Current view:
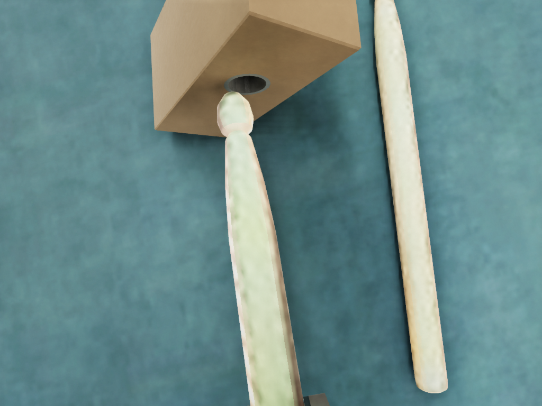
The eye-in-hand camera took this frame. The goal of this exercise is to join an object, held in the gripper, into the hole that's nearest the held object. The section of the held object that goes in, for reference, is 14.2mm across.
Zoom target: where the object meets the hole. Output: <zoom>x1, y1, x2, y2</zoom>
<zoom>100, 30, 320, 250</zoom>
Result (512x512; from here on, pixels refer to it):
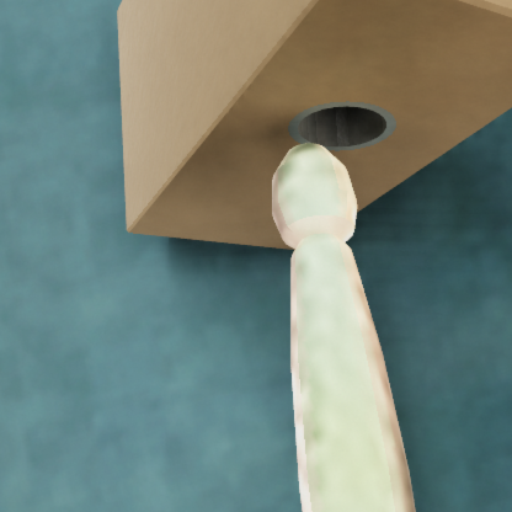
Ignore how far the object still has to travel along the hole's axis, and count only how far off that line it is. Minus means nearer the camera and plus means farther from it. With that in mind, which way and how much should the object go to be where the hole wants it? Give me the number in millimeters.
+3 mm
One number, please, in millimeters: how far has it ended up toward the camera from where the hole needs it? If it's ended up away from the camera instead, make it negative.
+3 mm
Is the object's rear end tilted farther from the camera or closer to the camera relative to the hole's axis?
Closer
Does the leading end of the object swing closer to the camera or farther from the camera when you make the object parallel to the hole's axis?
Closer
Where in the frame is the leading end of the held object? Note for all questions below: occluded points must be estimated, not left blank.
x=305, y=146
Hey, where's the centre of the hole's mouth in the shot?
x=342, y=127
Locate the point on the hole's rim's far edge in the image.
x=342, y=146
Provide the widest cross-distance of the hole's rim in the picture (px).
89 px
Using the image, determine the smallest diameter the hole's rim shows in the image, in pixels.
40 px
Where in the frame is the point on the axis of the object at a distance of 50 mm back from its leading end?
x=348, y=436
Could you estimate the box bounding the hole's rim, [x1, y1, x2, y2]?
[297, 106, 386, 146]
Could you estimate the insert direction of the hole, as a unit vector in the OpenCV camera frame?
[-0.08, -0.99, 0.11]
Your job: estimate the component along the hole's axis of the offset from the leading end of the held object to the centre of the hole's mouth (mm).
5 mm
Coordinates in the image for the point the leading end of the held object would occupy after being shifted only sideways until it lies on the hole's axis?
x=344, y=153
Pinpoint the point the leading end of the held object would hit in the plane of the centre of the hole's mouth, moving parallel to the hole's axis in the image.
x=303, y=120
